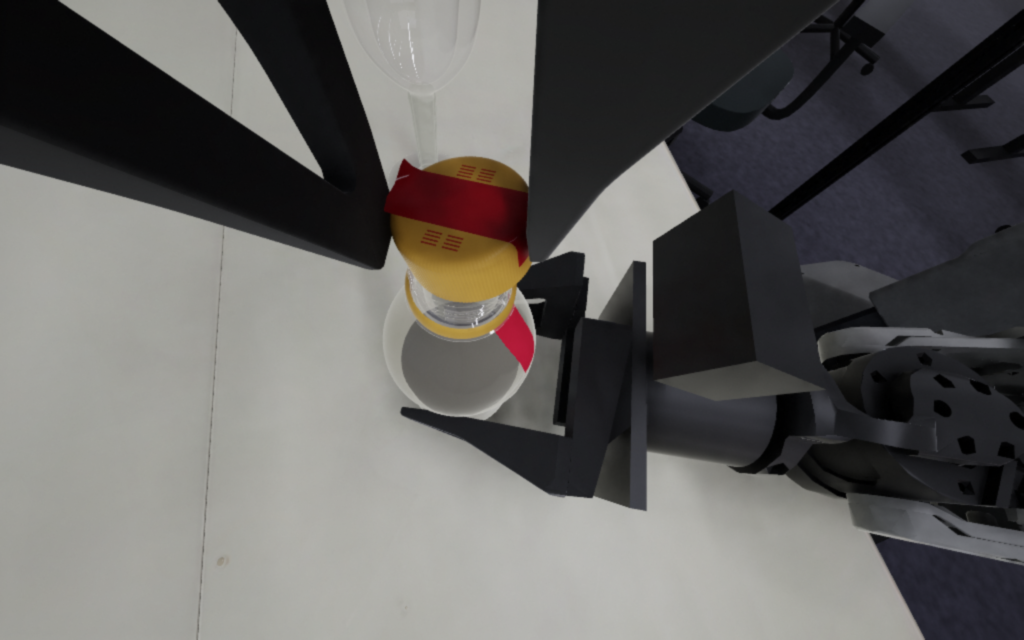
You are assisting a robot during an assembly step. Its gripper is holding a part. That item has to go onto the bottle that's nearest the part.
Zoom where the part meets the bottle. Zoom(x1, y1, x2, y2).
zoom(360, 140, 570, 350)
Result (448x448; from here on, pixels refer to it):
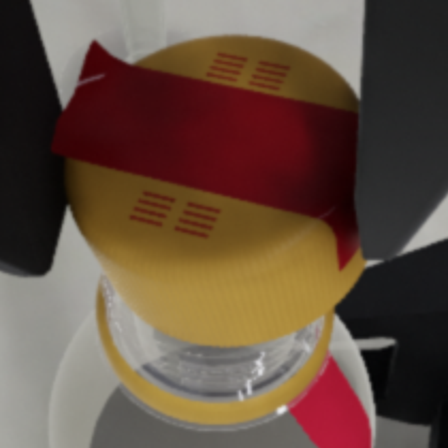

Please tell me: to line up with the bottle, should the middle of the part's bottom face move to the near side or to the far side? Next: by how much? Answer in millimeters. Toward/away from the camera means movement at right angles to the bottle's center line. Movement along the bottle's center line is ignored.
Near side, 0.1 mm

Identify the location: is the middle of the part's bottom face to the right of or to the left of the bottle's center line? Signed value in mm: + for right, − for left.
2.2

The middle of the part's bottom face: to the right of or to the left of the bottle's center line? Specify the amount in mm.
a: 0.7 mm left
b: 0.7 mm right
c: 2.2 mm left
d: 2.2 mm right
d

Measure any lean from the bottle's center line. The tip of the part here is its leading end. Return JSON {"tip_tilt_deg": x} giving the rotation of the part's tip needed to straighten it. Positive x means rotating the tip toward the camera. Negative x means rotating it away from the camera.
{"tip_tilt_deg": -2}

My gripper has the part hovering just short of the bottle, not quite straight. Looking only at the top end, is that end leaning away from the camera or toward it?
Away from the camera.

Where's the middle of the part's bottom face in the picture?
(238, 224)

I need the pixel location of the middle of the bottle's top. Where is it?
(217, 252)

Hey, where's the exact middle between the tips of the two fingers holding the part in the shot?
(214, 208)

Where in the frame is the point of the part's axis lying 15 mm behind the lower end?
(207, 122)

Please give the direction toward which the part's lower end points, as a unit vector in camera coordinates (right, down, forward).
[0.07, 0.40, 0.91]

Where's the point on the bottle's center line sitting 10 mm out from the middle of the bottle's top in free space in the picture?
(219, 198)

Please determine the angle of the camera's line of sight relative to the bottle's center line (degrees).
33 degrees

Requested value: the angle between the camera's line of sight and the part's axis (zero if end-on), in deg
38 degrees

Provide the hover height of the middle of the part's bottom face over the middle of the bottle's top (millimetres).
5.5 mm

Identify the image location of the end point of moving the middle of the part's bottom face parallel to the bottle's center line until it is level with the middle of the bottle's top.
(236, 252)

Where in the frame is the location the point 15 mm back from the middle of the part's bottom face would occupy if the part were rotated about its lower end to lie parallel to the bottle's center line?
(245, 126)
